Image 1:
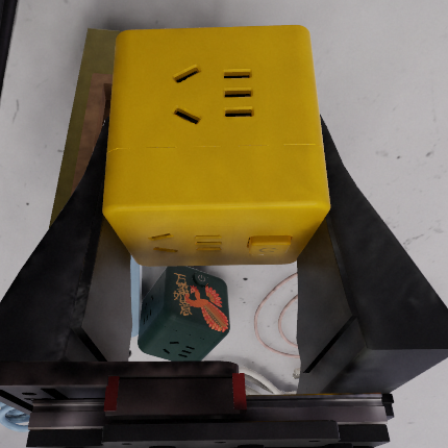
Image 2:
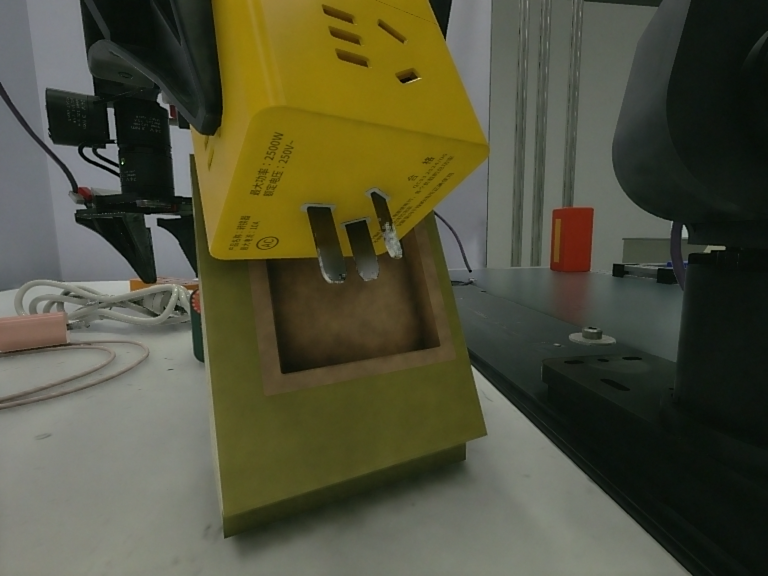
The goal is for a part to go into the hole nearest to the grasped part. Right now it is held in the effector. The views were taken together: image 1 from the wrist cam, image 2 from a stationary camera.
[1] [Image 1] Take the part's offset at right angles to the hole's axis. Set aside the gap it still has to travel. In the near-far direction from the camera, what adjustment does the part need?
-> Move it farther from the camera.
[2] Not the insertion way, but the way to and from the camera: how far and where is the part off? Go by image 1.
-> 32 mm too close to the camera
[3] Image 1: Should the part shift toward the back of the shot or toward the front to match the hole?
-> Toward the back
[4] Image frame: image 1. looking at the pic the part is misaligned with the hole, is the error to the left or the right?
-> to the right
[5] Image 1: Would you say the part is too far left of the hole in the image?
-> No
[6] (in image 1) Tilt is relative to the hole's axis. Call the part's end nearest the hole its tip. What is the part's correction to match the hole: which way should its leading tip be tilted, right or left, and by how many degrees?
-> Left, 7 degrees
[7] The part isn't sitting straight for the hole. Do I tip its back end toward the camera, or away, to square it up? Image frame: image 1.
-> Away
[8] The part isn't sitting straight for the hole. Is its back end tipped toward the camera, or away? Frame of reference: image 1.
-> Toward
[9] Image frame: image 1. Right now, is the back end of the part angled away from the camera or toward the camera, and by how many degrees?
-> Toward the camera, 6 degrees
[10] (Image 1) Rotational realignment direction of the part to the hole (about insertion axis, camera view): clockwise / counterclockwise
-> clockwise
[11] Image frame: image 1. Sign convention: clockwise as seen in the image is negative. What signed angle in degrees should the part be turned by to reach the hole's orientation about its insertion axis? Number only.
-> -2
